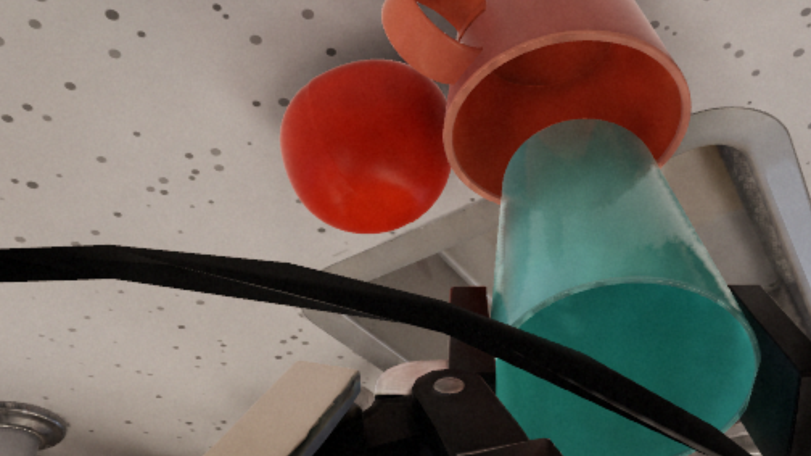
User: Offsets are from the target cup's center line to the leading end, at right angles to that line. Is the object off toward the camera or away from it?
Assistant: away

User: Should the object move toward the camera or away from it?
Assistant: toward

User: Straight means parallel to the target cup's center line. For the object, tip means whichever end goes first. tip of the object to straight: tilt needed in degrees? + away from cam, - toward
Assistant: -17°

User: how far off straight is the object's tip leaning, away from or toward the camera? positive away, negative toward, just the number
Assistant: +17°

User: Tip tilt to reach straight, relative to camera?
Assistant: 17° toward the camera.
